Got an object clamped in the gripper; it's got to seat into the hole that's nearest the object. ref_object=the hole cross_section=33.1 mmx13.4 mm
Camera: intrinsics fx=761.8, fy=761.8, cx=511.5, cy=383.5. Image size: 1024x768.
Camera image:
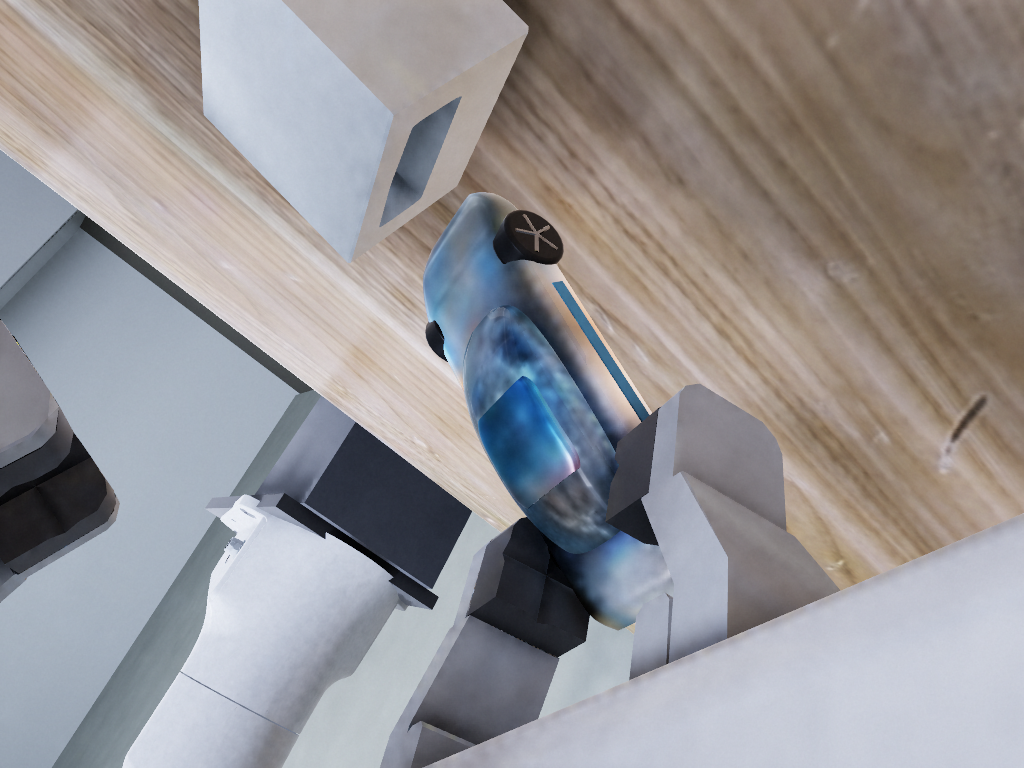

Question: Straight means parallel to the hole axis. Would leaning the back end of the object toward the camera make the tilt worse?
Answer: Yes
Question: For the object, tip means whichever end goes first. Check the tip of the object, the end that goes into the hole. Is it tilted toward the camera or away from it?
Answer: Away from it
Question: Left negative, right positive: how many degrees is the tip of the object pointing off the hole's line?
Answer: 12°
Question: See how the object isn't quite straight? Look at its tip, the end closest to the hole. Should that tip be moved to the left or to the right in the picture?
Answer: Left
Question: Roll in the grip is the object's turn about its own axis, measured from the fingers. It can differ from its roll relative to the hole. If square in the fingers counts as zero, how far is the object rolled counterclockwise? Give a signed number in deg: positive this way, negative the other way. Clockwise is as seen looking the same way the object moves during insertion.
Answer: 0
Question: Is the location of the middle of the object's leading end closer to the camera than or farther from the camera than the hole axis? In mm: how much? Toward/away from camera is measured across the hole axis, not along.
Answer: Closer, 3.4 mm
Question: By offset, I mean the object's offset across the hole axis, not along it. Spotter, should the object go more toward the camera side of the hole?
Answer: No
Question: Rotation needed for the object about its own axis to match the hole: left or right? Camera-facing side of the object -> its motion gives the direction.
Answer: Left
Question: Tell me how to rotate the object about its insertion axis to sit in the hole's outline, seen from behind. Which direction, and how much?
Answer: Counterclockwise, 18 degrees
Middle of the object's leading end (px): (450, 224)
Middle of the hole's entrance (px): (415, 167)
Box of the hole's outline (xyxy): [375, 93, 463, 231]
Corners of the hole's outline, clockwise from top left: (409, 127), (463, 93), (421, 198), (375, 231)
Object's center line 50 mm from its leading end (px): (587, 456)
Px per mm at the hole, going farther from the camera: 1.6
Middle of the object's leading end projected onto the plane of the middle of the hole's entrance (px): (401, 174)
